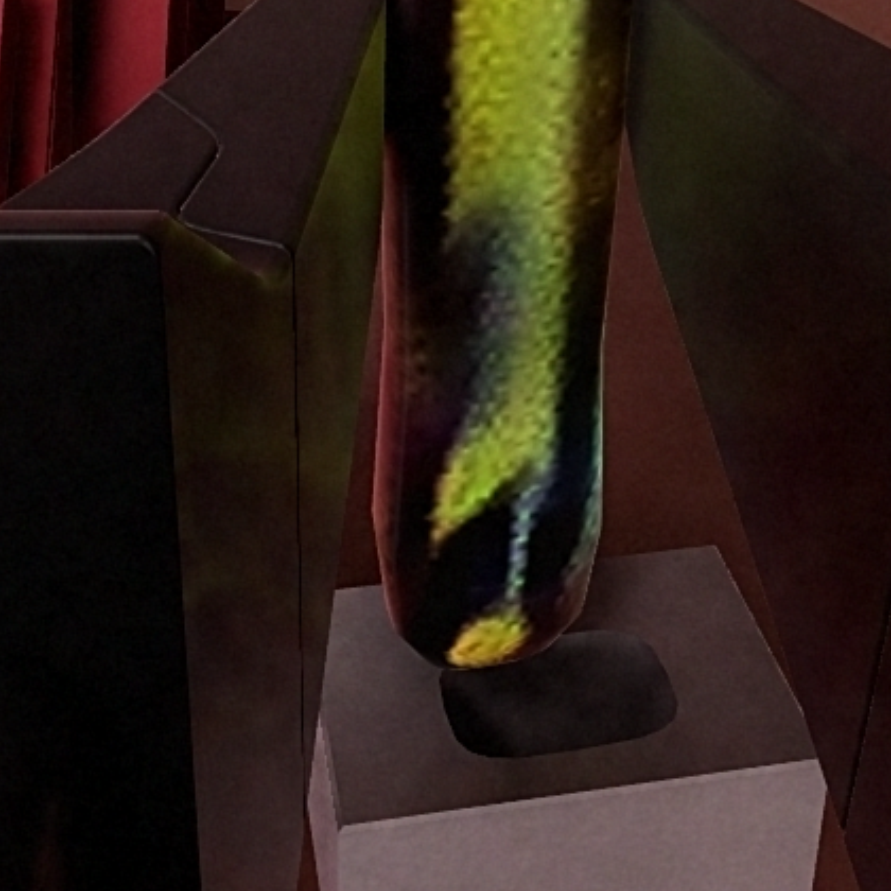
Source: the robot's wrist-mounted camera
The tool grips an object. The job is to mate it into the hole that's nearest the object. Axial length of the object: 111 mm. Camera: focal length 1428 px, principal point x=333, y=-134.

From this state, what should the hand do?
Tilt the object's back end 3 degrees away from the camera, pivoting on its leading end. Move the object 7 mm right. Then guide it straight in.
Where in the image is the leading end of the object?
x=480, y=647
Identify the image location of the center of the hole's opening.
x=557, y=691
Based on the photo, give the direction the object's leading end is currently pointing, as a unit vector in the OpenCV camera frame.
[0.01, 0.93, 0.36]
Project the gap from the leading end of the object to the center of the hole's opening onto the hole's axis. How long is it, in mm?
4 mm
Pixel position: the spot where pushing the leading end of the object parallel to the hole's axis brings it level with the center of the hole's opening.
x=479, y=678
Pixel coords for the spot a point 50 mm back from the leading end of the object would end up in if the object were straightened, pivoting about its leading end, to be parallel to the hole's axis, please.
x=500, y=159
